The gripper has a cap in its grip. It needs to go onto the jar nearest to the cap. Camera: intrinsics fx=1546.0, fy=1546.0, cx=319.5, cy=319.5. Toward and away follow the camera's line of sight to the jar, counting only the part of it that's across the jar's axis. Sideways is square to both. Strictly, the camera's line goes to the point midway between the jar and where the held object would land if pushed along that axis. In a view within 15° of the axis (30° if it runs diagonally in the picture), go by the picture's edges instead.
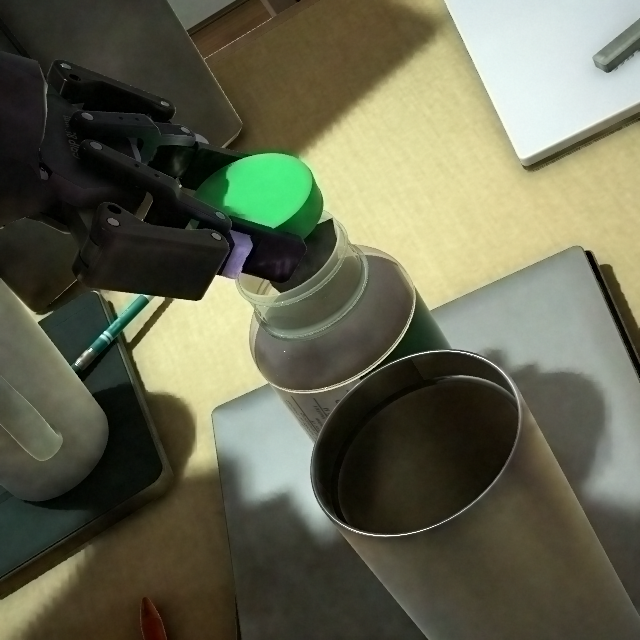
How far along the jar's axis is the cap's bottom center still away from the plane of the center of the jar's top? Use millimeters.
6.7 mm
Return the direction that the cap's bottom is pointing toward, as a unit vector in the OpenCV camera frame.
[0.28, 0.70, 0.66]
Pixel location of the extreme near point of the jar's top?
(307, 282)
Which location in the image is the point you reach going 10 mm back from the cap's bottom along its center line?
(252, 201)
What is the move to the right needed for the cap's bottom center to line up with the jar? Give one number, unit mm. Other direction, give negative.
1.6
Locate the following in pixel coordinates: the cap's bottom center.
(259, 218)
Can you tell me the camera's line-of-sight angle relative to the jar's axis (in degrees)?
52°
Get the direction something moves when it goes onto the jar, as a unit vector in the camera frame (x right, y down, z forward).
[0.42, 0.63, 0.65]
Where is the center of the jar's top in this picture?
(285, 251)
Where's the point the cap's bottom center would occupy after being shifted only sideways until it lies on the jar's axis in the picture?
(279, 241)
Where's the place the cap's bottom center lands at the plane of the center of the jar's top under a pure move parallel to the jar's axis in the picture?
(266, 228)
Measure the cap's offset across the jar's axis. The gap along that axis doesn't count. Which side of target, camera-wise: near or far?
Far.
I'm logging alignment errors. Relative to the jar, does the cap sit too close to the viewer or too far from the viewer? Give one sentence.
It sits too far from the viewer.
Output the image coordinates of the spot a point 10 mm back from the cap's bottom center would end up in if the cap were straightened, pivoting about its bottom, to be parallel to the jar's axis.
(249, 202)
